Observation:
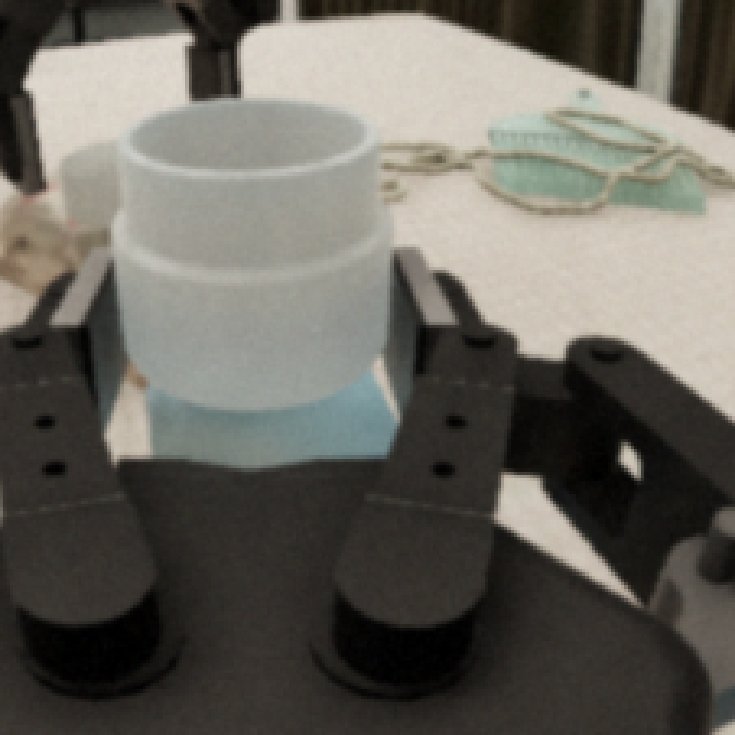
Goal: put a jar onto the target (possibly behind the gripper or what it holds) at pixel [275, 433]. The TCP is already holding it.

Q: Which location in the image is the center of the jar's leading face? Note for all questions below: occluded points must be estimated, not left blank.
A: (256, 334)
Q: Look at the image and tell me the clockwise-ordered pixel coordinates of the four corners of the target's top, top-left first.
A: (145, 381), (362, 351), (434, 491), (159, 537)
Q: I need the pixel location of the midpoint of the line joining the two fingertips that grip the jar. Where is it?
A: (255, 301)
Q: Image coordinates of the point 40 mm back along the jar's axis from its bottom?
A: (248, 134)
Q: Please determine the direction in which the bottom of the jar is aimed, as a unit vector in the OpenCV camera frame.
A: [0.02, 0.93, 0.36]
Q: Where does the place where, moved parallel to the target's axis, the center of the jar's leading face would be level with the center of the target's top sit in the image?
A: (262, 424)
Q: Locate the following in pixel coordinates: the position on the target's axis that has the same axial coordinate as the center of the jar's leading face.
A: (270, 343)
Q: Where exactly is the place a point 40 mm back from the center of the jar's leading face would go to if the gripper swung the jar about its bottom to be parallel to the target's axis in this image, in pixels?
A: (243, 135)
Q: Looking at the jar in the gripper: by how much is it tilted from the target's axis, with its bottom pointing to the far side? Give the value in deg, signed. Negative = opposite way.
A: -1
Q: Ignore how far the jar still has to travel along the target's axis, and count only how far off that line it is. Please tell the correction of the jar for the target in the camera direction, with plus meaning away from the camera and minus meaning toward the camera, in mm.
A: -3.2 mm
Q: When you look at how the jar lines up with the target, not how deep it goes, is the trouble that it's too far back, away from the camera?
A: Yes
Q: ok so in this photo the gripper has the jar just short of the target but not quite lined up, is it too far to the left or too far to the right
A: too far to the left
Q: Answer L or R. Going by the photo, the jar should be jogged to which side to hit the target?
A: R
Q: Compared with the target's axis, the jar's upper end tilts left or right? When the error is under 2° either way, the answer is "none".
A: none
